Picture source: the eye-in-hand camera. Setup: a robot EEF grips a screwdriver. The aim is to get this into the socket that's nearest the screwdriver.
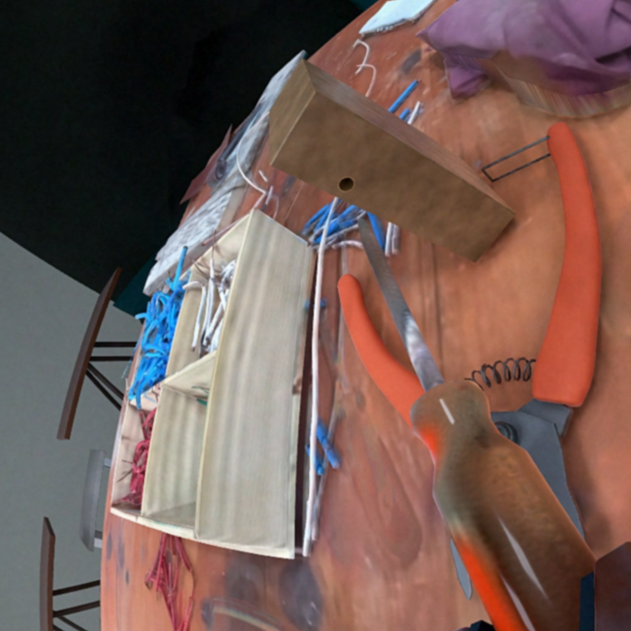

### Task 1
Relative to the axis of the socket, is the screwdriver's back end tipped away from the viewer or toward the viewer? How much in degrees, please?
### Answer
toward, 0.7°
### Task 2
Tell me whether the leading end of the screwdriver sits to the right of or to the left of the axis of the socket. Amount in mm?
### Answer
0 mm
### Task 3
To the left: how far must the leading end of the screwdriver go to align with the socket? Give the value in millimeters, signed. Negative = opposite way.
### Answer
0
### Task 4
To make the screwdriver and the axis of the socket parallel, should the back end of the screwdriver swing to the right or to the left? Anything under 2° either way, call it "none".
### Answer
none
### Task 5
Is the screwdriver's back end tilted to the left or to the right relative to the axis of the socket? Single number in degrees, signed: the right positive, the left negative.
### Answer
+0.7
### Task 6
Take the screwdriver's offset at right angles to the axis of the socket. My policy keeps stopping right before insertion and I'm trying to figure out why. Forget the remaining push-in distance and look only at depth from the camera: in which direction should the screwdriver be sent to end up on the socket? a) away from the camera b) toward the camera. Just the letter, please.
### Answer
b
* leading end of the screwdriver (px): (361, 221)
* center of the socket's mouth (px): (346, 184)
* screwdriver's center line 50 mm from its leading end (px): (414, 340)
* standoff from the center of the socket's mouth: 22 mm
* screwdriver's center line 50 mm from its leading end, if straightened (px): (413, 342)
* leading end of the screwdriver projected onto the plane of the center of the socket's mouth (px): (348, 188)
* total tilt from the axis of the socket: 1.0°
